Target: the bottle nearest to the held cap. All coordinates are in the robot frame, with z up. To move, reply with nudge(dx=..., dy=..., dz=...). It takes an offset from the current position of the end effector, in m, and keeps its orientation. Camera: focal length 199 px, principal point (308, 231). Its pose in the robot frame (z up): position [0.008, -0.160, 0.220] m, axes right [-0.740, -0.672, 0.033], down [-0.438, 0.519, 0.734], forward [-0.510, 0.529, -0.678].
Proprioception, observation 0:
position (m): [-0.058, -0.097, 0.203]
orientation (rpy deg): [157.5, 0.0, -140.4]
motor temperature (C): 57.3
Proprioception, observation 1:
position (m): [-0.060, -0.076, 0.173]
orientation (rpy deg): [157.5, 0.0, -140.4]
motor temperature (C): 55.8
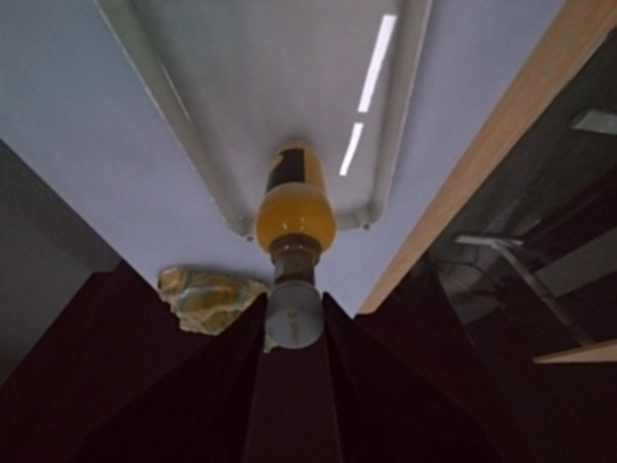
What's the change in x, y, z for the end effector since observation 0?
[-0.002, 0.021, -0.030]
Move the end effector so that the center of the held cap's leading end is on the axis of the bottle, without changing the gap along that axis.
nudge(dx=0.004, dy=-0.004, dz=0.000)
